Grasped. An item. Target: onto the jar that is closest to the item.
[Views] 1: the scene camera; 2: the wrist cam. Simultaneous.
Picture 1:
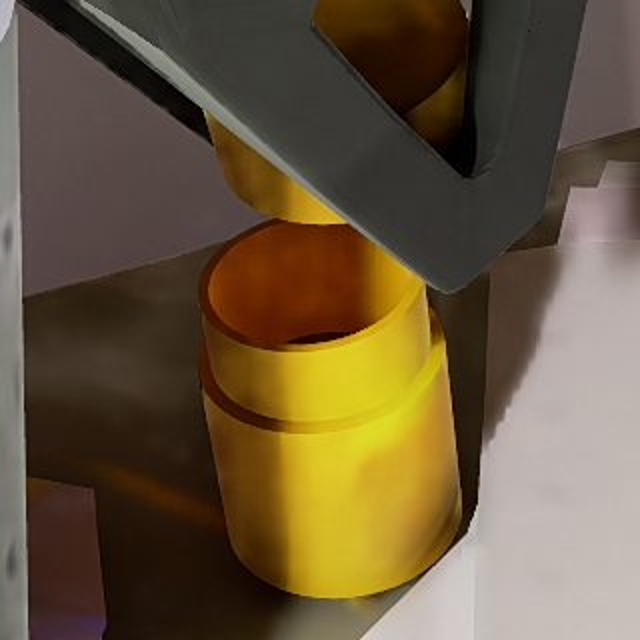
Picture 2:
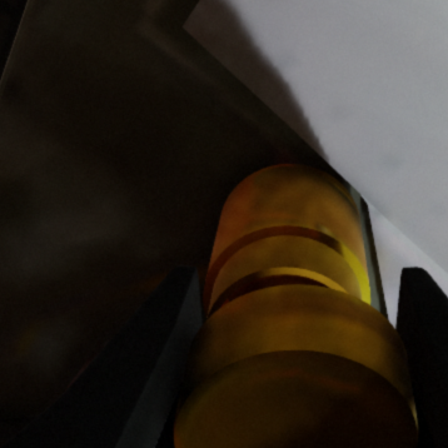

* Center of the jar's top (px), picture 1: x=309, y=279
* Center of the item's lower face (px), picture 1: x=352, y=131
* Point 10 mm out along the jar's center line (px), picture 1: x=298, y=205
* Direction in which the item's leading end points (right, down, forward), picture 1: [0.25, 0.70, 0.67]
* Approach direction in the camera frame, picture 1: [0.15, 0.76, 0.63]
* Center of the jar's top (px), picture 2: x=285, y=338
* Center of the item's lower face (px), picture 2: x=297, y=373
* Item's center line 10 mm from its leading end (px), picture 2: x=296, y=437
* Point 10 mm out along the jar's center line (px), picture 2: x=283, y=382
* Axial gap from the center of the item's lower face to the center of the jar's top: 16.8 mm
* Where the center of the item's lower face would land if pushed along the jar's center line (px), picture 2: x=299, y=300
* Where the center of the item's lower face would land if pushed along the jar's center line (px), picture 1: x=368, y=258

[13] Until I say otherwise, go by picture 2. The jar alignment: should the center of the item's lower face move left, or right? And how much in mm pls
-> 1.9 mm left

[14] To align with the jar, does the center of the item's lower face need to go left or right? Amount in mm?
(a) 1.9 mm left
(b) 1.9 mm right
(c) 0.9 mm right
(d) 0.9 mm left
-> a

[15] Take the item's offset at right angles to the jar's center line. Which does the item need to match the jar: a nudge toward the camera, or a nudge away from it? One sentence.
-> It needs a nudge away from the camera.

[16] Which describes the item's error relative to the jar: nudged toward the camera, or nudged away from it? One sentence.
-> It's nudged toward the camera.

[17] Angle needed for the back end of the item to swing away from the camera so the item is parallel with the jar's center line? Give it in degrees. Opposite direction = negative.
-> -7

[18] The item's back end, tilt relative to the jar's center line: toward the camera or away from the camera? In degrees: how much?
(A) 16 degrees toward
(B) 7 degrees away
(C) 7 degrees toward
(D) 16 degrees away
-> B

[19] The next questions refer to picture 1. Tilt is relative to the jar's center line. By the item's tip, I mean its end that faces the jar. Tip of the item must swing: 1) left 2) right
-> 1

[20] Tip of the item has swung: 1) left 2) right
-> 2
